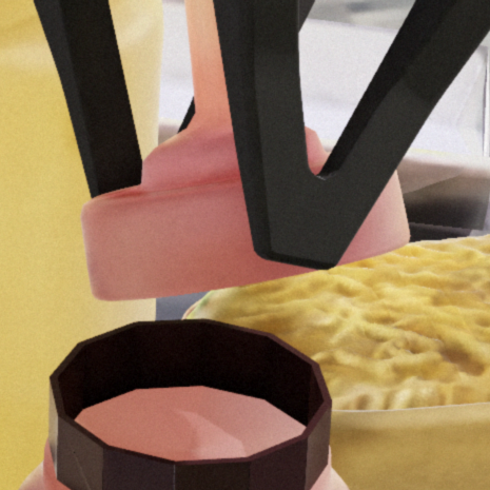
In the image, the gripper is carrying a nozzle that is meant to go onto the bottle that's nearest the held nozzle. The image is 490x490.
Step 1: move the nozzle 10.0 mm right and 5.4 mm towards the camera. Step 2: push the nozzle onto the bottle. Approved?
No. That move goes the wrong way. Swing the nozzle's back end 13 degrees right and 23 degrees towards the camera, pivoting on its bottom. Move the nozzle 10.0 mm left and 5.4 mm towards the camera. Then push it straight on.

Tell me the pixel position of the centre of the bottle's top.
(189, 388)

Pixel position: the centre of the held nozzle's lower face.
(252, 271)

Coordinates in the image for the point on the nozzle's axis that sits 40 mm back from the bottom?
(213, 45)

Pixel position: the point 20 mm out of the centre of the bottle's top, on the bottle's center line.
(194, 290)

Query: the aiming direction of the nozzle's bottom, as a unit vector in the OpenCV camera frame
[0.16, 0.97, 0.16]

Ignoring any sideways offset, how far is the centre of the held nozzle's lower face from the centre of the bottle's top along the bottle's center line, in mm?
21.4 mm

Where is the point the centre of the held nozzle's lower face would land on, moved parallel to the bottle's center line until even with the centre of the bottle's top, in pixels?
(246, 375)

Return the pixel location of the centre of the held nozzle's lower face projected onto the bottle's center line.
(194, 283)
